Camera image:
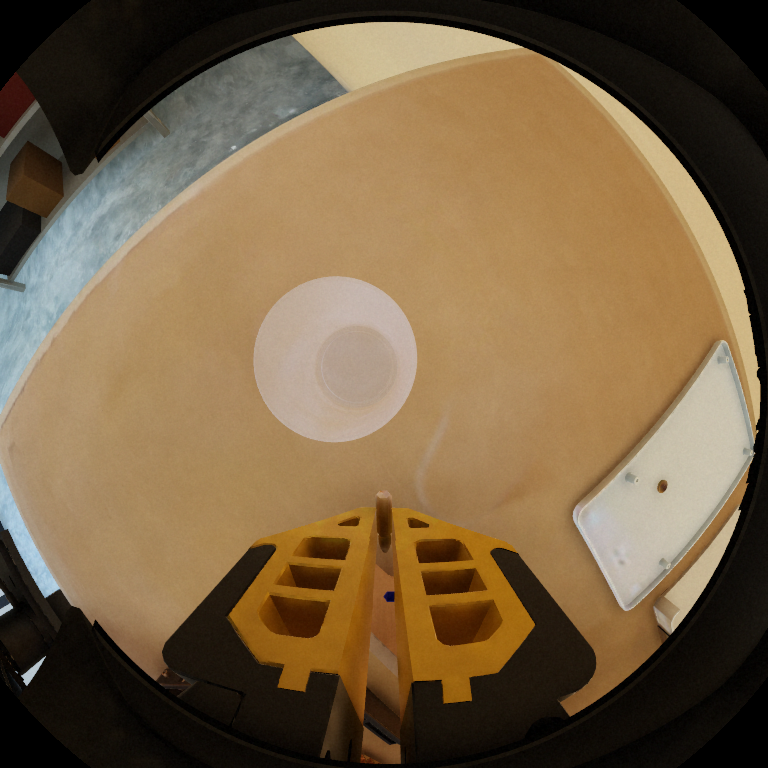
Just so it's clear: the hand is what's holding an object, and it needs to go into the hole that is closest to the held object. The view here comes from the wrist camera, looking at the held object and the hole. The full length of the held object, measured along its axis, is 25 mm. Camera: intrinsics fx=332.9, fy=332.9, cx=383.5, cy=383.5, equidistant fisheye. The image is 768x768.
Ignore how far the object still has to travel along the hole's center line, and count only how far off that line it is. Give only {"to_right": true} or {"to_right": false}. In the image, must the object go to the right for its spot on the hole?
{"to_right": true}
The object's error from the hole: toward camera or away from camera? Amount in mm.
Toward camera, 3.2 mm.
